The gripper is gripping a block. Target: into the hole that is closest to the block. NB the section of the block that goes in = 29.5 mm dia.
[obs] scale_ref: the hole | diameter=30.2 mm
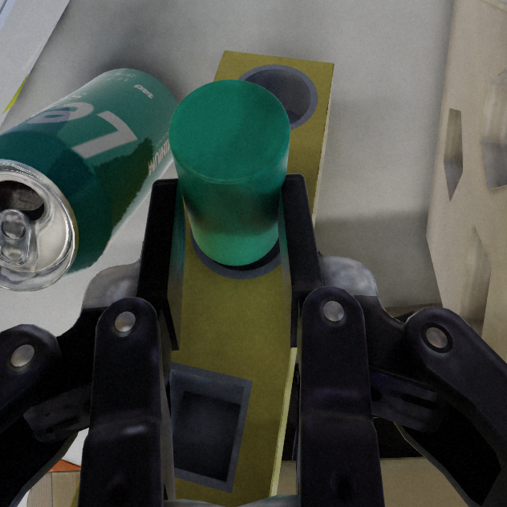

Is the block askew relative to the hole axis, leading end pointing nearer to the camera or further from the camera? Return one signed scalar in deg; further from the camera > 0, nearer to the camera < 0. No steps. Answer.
5

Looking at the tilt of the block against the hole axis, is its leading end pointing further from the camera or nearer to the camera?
Further

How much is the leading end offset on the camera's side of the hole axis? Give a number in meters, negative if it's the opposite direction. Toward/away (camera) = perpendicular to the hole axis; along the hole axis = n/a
0.0004

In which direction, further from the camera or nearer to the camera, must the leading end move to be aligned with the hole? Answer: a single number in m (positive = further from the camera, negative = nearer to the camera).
0.0004

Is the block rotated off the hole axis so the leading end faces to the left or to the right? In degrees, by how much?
Left, 1 degree
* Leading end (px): (236, 221)
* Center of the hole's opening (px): (243, 226)
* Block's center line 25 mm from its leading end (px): (233, 188)
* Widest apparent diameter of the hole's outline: 90 px
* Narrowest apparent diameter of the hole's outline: 84 px
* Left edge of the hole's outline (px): (198, 232)
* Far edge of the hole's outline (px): (237, 186)
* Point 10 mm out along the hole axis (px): (241, 212)
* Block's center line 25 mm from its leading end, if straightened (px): (230, 181)
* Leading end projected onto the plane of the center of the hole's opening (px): (237, 228)
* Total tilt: 5 degrees
